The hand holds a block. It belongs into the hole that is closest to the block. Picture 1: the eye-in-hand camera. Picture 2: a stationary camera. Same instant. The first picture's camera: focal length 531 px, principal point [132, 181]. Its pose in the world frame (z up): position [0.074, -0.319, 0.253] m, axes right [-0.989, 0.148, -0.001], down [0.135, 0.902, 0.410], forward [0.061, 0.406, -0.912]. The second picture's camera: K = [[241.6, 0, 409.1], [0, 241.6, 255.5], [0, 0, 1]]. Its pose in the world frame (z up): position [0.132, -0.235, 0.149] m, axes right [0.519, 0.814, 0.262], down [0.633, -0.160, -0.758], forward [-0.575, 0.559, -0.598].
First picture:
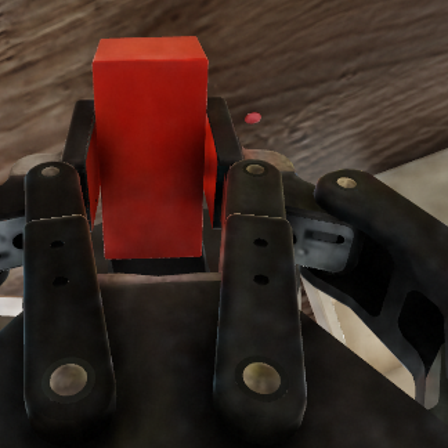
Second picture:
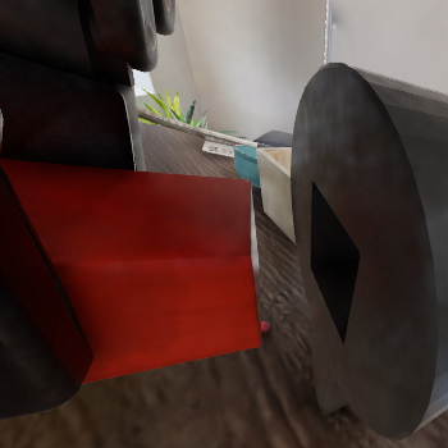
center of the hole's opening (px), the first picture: [157, 271]
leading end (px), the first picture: [152, 233]
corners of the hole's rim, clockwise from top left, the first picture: [109, 250], [202, 238], [215, 296], [104, 309]
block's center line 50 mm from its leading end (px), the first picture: [149, 82]
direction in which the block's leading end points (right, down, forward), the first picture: [0.03, 0.90, 0.44]
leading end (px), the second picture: [256, 261]
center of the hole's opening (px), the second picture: [328, 262]
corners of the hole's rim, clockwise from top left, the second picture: [312, 178], [360, 253], [344, 345], [310, 267]
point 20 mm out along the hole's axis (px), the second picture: [246, 276]
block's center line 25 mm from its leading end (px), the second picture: [101, 271]
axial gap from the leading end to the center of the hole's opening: 17.3 mm
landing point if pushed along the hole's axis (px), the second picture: [328, 251]
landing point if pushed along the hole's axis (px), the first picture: [158, 277]
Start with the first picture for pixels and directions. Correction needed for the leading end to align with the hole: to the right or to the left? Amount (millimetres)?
left, 0.1 mm
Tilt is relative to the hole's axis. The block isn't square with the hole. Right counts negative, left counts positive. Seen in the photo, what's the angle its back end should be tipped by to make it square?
7°
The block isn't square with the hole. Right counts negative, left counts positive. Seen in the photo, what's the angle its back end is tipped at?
-7°
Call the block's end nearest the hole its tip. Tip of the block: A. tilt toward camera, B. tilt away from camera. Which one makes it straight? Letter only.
A
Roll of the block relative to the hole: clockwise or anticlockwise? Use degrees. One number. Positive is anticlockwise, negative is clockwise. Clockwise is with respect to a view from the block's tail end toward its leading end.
-1
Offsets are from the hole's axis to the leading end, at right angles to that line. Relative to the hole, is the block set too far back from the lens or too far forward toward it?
Too far forward toward the lens, 4.0 mm.
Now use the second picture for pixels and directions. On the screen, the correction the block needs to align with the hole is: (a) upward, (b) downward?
(b) downward
